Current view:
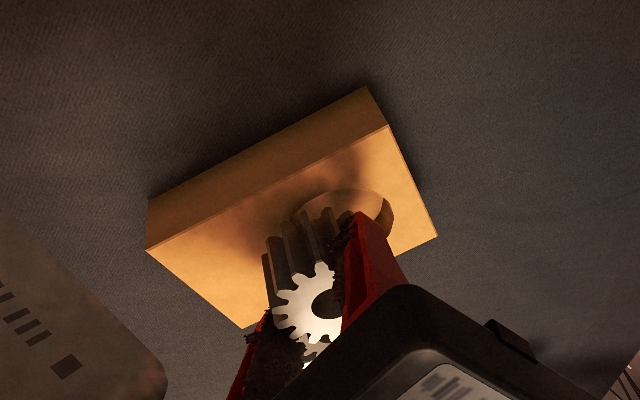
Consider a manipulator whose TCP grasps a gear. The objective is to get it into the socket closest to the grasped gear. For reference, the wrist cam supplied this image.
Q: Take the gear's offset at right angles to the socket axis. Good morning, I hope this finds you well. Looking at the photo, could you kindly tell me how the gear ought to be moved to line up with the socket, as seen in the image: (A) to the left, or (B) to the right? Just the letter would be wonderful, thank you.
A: B

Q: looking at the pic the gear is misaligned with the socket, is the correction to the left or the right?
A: to the right

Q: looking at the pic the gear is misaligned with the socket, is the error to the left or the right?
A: to the left

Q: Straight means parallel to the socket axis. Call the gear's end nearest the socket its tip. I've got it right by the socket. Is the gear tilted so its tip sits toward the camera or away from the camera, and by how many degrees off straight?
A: Tip away from the camera, 5°

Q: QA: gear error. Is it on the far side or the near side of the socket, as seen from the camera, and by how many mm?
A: Near side, 2.9 mm
